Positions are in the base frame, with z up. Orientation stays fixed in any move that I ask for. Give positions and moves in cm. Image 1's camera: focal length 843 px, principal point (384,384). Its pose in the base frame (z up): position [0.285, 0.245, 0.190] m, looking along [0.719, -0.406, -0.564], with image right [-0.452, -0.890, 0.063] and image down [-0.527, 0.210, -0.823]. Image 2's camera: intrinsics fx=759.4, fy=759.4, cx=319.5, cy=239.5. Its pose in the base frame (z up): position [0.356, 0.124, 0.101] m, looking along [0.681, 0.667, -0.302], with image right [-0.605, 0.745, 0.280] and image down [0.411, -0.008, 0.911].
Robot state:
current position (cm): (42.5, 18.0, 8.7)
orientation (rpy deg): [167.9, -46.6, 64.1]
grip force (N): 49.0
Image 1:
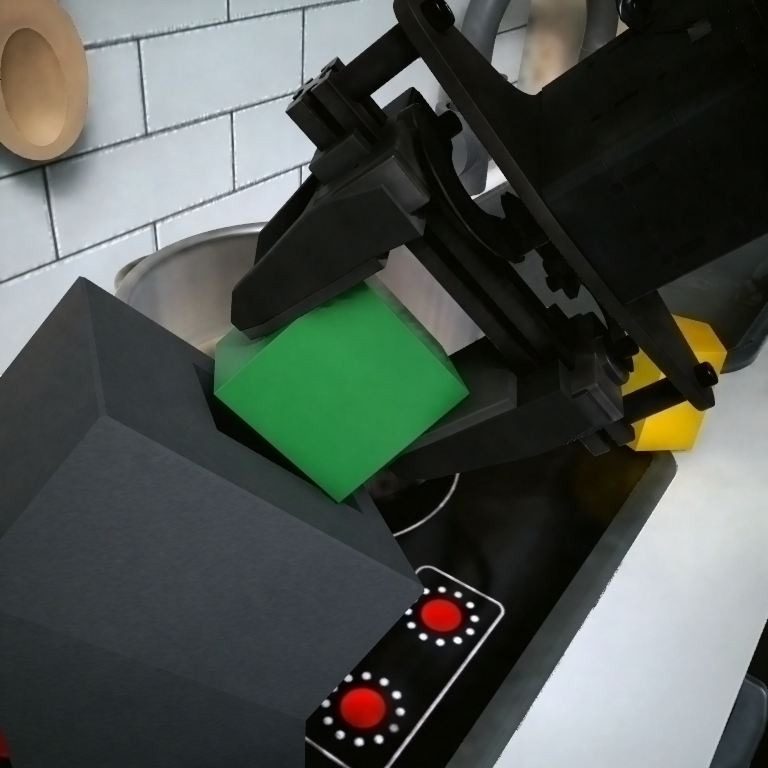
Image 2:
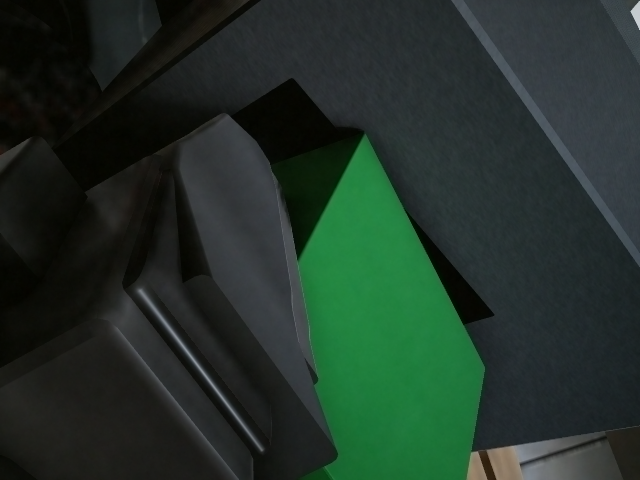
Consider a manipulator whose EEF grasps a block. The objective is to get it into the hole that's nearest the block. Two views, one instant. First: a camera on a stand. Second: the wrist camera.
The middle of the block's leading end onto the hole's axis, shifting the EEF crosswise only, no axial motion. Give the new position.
(42.7, 17.6, 8.4)
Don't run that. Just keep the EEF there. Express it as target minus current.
(0.0, 0.0, 0.0)
